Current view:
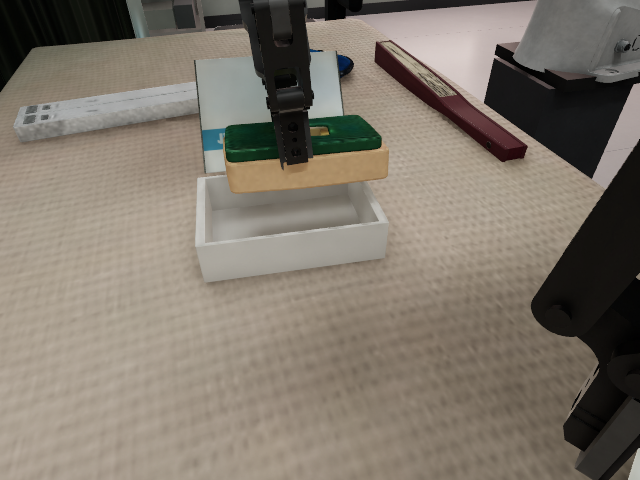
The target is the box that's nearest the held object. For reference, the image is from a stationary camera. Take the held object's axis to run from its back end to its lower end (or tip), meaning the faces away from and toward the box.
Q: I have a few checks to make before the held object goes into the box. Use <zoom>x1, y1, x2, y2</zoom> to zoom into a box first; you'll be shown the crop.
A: <zoom>70, 60, 410, 400</zoom>
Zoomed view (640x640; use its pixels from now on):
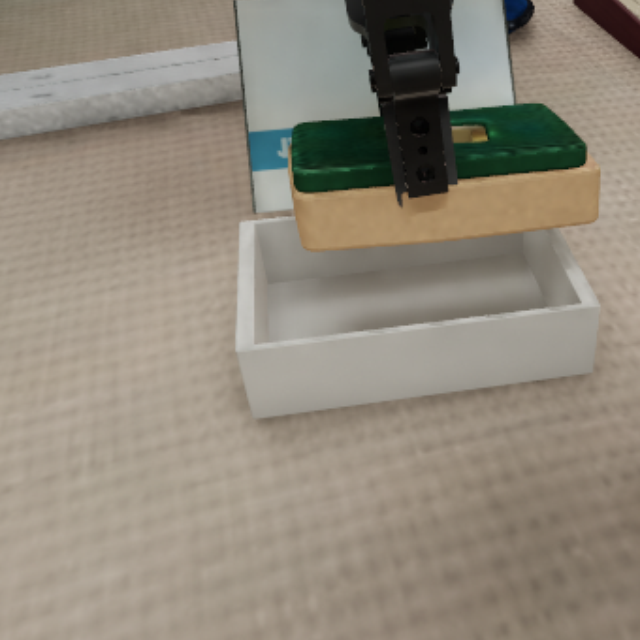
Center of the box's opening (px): (407, 259)
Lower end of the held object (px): (439, 207)
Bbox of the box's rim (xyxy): [252, 192, 582, 343]
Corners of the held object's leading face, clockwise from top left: (295, 190), (556, 166), (604, 226), (292, 258)
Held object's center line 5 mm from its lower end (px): (438, 195)
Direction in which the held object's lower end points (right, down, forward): [0.04, 0.86, 0.51]
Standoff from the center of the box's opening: 21.1 mm
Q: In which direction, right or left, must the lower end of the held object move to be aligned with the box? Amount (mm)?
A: Left, 13.8 mm
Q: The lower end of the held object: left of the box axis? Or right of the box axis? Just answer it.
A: Right
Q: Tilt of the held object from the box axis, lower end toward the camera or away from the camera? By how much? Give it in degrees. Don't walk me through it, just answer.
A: Toward, 9.1 degrees
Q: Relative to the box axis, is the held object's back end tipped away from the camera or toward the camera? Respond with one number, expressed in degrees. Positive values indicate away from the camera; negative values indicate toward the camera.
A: 9.1
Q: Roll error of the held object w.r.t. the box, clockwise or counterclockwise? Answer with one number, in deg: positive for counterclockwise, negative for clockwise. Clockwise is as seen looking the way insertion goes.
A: -0.7
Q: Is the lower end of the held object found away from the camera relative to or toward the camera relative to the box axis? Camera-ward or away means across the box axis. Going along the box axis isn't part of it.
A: Away
